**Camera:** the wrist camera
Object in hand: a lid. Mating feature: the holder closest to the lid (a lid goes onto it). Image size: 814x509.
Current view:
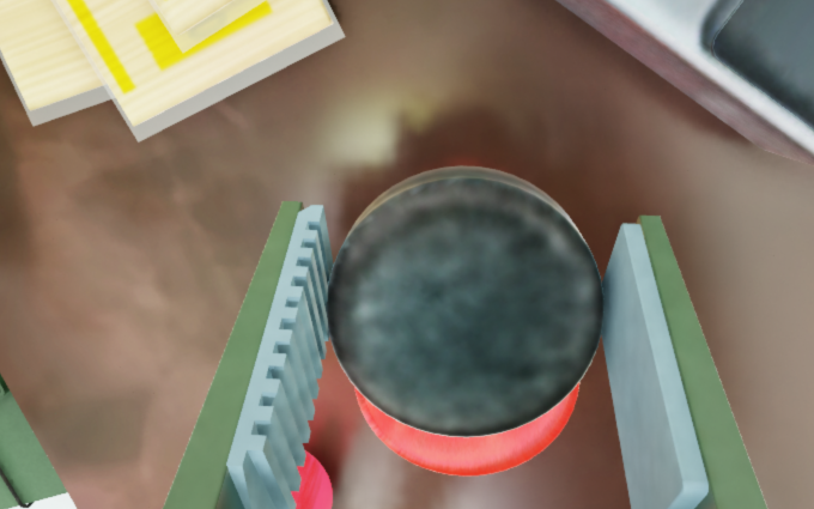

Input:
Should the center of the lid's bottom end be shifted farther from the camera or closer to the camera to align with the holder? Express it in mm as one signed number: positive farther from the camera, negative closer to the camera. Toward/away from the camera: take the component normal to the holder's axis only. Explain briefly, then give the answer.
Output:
Leading end at [463, 293], holder at [465, 381]
Gap along the axis ≈ 5.1 mm
Pushed straight on, it lands at [463, 284]
Its miss has a component of 97.2 px closer to the camera
Scale that way ≈ 4.19 px/mm
Offset = 97.2 / 4.19 = 23.2 mm
So: +23.2
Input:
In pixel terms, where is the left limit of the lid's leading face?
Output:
[335, 294]
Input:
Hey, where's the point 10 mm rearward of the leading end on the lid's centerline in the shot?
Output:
[463, 313]
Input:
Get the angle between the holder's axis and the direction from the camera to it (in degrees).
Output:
30
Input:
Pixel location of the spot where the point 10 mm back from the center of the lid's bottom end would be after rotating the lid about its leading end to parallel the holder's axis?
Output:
[463, 314]
